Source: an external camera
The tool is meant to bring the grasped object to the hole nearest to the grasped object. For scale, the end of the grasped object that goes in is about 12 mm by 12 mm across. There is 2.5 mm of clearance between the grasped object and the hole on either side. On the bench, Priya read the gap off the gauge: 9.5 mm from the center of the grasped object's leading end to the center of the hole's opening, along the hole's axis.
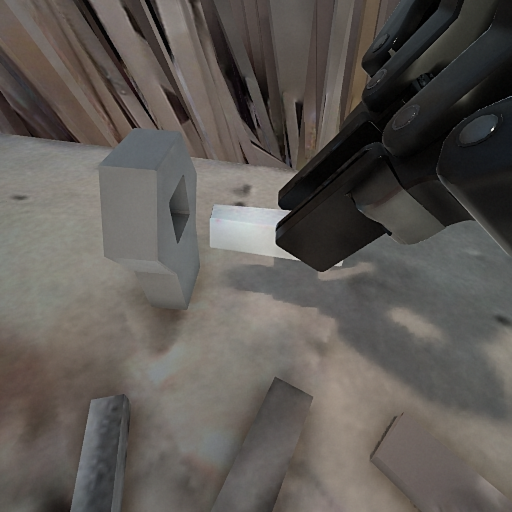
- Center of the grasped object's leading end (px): [210, 225]
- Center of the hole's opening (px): [180, 209]
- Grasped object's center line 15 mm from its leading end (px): [253, 230]
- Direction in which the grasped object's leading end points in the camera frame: [-0.99, -0.11, 0.00]
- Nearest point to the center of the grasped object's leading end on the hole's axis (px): [209, 211]
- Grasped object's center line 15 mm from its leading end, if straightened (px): [253, 229]
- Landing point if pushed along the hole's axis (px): [183, 222]
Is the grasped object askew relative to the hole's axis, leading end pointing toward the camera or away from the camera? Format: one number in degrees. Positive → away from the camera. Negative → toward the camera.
-2
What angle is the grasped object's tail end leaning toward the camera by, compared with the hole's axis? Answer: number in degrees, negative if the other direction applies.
-2
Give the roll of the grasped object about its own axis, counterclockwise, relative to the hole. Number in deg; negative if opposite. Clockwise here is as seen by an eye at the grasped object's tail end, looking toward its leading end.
-10
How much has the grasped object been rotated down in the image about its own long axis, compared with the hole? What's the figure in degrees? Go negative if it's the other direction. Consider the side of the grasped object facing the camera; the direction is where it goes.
-10
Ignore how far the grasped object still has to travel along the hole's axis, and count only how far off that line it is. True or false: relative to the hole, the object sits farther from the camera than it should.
True
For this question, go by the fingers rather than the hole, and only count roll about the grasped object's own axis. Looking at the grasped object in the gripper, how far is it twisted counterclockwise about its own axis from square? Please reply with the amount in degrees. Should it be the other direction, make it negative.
-11
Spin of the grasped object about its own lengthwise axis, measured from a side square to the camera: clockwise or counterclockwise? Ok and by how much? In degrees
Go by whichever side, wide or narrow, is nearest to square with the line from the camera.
30° counterclockwise
